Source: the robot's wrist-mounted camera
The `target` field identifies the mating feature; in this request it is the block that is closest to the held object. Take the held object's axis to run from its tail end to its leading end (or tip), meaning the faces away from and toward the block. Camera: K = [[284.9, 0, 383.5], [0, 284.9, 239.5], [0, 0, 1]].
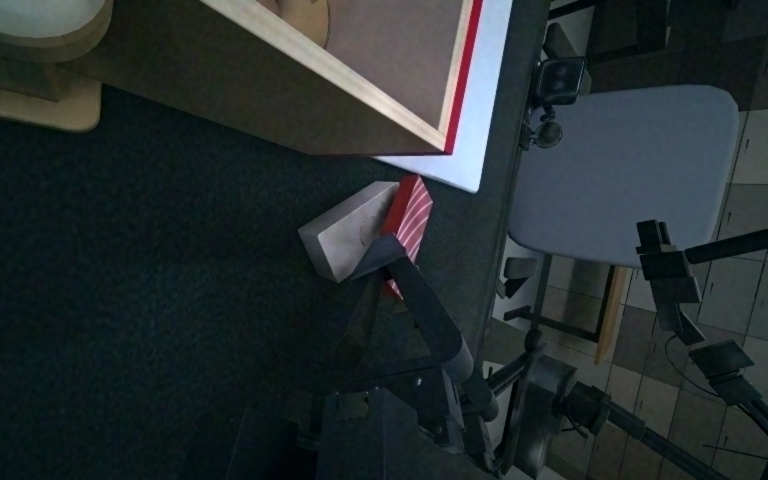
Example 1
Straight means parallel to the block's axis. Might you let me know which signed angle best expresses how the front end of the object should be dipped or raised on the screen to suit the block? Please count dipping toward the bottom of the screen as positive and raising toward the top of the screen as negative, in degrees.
-13.3°

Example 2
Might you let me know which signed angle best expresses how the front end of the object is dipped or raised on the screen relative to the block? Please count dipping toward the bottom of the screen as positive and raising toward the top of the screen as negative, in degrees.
+13.3°

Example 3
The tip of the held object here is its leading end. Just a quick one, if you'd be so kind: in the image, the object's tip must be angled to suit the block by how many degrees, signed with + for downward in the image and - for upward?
-13.3°

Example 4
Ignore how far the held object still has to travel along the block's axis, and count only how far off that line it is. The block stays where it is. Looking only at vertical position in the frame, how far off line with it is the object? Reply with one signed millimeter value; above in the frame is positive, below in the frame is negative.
+2 mm

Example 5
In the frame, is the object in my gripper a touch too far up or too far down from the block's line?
up

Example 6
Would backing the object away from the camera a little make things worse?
Yes

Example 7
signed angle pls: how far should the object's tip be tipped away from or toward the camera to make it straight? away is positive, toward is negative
+10.5°

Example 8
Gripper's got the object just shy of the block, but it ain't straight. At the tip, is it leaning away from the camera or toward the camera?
Toward

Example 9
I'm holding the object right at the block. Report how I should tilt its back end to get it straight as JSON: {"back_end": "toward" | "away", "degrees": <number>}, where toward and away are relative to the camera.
{"back_end": "toward", "degrees": 10.5}

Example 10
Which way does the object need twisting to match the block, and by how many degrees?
Clockwise, 20.2°

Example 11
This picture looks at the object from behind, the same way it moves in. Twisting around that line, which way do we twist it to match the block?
Clockwise.

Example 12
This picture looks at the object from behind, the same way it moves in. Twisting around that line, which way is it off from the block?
Counterclockwise.
